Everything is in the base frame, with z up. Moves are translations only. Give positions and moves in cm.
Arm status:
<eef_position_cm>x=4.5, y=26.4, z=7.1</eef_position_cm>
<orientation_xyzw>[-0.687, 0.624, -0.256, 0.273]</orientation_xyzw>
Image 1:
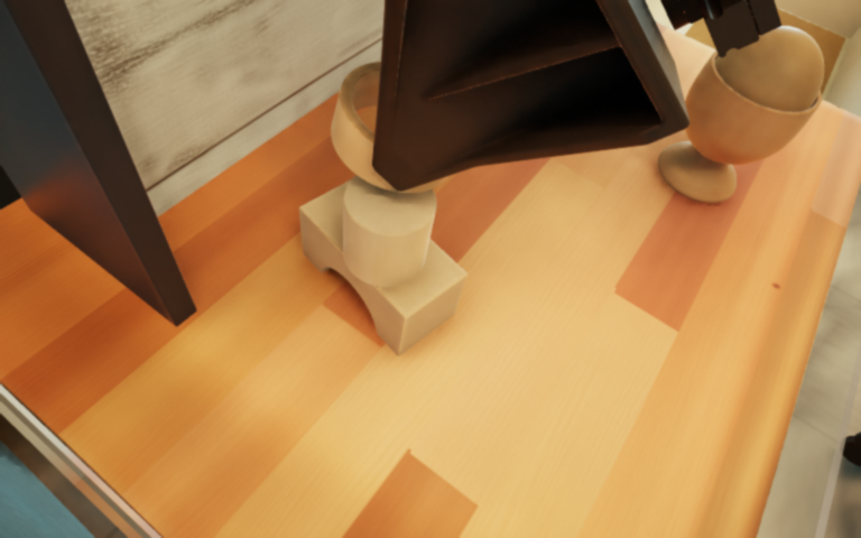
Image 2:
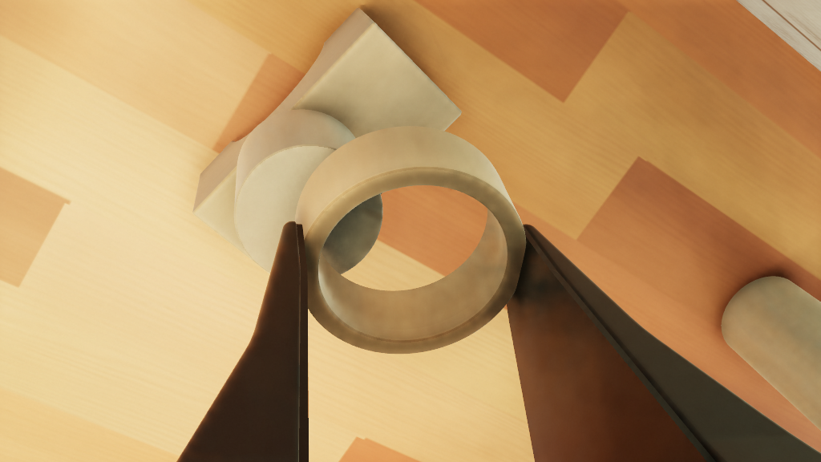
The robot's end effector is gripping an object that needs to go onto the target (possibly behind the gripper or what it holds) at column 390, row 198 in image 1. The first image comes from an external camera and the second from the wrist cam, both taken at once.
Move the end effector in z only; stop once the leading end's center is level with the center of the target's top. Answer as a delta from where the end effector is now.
x=0.0, y=0.0, z=-0.7
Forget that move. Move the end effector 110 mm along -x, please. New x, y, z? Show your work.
Now at x=4.5, y=26.4, z=7.1
Move by x=-11.0, y=0.0, z=0.0
x: 4.5 - 11.0 = -6.5
y: 26.4 + 0.0 = 26.4
z: 7.1 + 0.0 = 7.1
Final answer: x=-6.5, y=26.4, z=7.1
